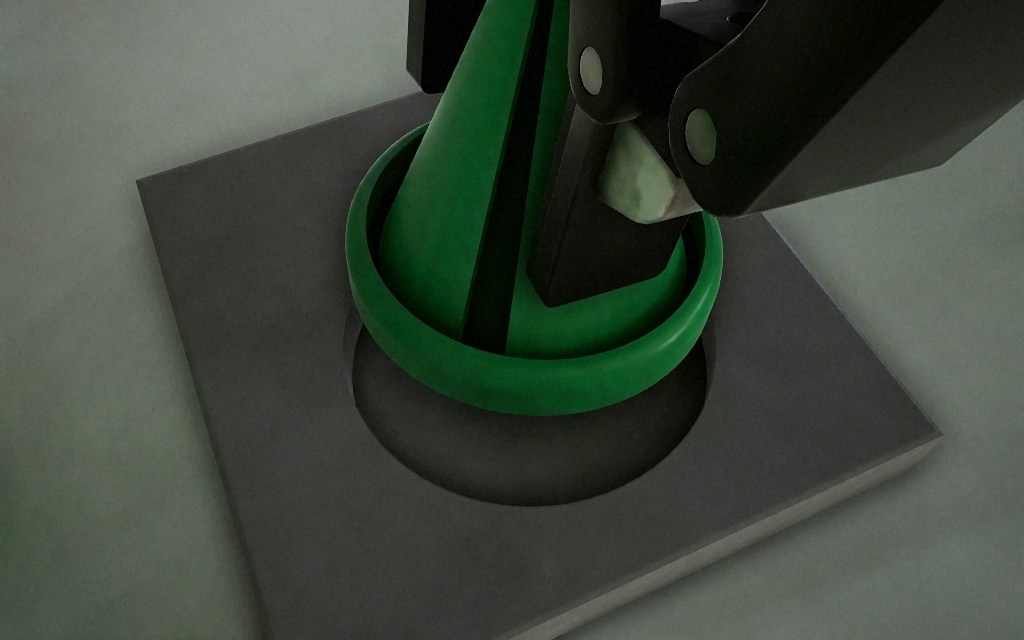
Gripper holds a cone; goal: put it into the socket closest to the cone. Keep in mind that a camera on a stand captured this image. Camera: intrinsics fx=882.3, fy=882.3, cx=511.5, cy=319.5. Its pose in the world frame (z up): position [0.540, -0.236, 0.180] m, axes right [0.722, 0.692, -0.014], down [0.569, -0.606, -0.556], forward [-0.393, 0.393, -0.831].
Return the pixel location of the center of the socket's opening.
(529, 330)

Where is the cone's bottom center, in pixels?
(532, 259)

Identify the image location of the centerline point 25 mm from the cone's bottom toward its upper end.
(542, 164)

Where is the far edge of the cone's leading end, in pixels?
(532, 136)

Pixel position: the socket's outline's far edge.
(530, 191)

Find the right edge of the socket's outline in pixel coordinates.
(715, 331)

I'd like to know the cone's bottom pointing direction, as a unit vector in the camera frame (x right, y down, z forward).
[-0.05, 0.59, 0.81]

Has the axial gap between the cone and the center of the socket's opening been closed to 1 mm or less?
No

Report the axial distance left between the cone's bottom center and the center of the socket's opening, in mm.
6.6

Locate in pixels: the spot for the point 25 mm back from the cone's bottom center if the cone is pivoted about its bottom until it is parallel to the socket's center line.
(533, 169)

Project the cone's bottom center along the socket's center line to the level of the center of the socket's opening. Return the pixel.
(532, 279)

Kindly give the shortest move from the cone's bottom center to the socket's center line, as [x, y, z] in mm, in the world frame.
[7.8, -9.2, 0.0]

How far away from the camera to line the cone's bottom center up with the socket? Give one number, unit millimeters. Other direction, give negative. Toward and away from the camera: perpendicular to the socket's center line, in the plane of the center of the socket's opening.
-12.1

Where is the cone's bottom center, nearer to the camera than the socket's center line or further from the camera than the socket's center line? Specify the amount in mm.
12.1 mm further

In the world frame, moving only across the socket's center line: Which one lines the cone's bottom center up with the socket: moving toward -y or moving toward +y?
-y

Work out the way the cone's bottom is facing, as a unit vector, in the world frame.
[-0.02, -0.08, -1.00]

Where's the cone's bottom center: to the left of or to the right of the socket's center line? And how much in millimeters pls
0.5 mm right

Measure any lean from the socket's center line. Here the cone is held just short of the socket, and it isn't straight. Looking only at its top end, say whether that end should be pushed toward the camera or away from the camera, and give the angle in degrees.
Toward the camera, 3°

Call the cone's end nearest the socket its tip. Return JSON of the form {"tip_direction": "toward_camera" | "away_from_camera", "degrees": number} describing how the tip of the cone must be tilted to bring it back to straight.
{"tip_direction": "away_from_camera", "degrees": 3}

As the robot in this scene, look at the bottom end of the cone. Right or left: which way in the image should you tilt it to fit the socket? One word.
right

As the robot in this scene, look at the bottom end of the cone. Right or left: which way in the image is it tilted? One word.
left

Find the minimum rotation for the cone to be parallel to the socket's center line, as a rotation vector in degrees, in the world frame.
[4, -1, 0]

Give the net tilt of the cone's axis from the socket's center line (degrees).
5
